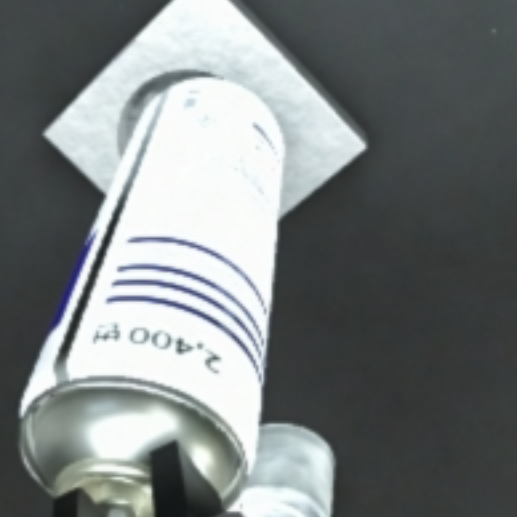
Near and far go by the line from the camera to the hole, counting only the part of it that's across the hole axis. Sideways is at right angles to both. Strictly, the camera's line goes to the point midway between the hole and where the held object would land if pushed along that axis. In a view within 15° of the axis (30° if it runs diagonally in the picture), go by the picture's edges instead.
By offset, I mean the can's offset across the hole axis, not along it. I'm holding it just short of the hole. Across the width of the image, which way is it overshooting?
To the right.
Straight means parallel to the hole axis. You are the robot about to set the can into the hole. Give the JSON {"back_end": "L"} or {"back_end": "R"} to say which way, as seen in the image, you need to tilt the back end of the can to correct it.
{"back_end": "L"}
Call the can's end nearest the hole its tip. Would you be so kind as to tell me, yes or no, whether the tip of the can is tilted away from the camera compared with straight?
No
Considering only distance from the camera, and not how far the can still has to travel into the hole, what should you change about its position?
Move it farther from the camera
